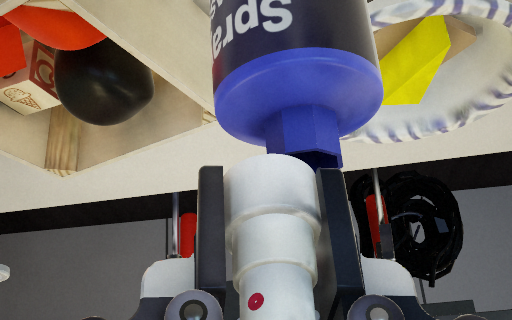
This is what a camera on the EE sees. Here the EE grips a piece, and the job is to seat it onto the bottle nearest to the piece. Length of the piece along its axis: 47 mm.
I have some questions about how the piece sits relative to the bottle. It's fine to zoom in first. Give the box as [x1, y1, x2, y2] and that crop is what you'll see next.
[150, 20, 450, 320]
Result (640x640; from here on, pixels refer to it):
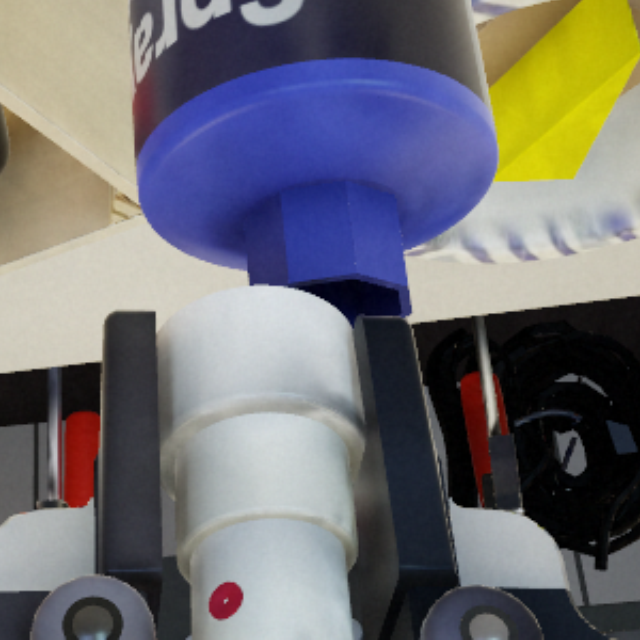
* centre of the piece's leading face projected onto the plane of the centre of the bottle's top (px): (250, 319)

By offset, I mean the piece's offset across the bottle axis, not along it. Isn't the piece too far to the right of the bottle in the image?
No

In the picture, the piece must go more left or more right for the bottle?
More right
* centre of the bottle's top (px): (333, 312)
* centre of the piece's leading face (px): (253, 354)
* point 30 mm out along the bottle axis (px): (359, 531)
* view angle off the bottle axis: 65°
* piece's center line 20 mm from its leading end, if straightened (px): (265, 501)

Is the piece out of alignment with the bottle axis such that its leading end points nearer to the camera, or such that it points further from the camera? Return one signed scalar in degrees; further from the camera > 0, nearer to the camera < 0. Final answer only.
+16

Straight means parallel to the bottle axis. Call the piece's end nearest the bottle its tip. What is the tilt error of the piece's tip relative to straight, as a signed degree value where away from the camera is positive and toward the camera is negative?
+16°
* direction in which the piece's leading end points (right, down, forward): [-0.05, -0.74, 0.68]
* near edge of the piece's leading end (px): (243, 283)
